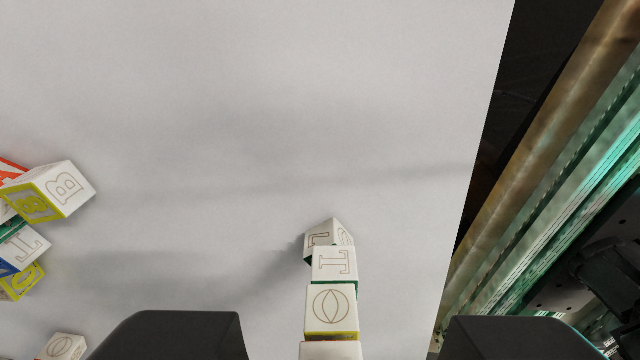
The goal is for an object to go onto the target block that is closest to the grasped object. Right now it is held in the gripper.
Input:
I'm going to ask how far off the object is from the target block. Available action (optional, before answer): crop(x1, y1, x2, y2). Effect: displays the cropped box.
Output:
crop(290, 260, 390, 360)
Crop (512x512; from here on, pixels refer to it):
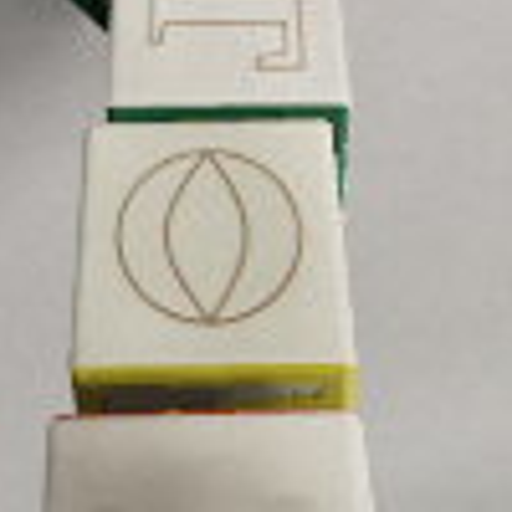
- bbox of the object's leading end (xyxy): [45, 402, 371, 505]
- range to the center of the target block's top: 17.7 cm
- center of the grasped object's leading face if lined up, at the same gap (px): (216, 493)
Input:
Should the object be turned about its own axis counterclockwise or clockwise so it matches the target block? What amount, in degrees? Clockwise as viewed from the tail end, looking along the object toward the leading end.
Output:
clockwise, 5°
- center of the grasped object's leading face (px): (217, 458)
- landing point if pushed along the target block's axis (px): (216, 408)
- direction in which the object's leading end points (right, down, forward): [0.02, -0.67, 0.74]
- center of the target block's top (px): (215, 443)
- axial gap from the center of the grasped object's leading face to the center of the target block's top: 5.0 mm
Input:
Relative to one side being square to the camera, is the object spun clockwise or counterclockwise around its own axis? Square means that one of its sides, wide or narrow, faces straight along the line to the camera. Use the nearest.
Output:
counterclockwise
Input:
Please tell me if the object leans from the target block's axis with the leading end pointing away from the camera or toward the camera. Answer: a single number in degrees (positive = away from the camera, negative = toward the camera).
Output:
-9
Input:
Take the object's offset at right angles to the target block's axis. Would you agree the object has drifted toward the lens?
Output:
Yes
